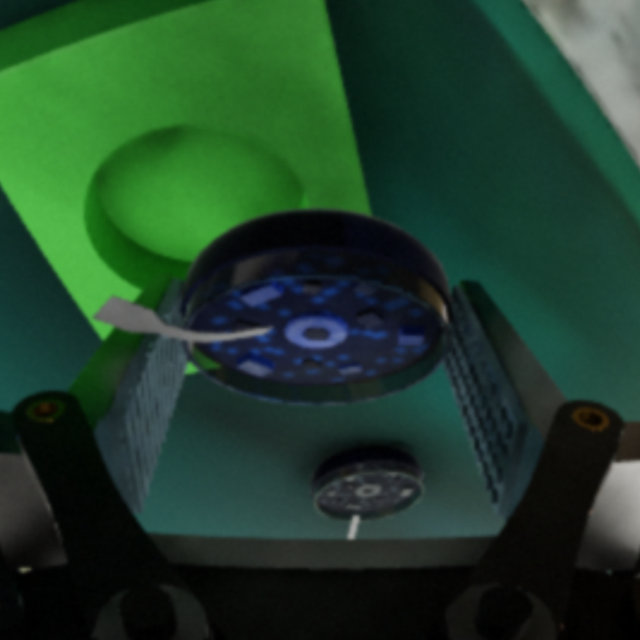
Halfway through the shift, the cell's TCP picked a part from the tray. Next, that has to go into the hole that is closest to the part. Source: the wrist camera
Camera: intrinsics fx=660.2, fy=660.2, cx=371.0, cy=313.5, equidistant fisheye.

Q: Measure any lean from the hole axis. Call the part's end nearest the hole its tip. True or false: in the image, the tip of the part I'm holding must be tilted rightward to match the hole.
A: False
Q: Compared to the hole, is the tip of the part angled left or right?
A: Right.
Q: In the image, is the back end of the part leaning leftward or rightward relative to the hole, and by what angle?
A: Leftward, 4°
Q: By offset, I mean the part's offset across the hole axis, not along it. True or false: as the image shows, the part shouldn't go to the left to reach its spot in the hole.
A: False
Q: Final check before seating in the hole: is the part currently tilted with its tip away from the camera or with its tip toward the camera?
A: It is tilted with its tip 12° toward the camera.
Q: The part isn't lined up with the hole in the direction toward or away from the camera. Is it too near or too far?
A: Too near
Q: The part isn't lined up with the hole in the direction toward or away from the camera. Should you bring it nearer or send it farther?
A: Farther
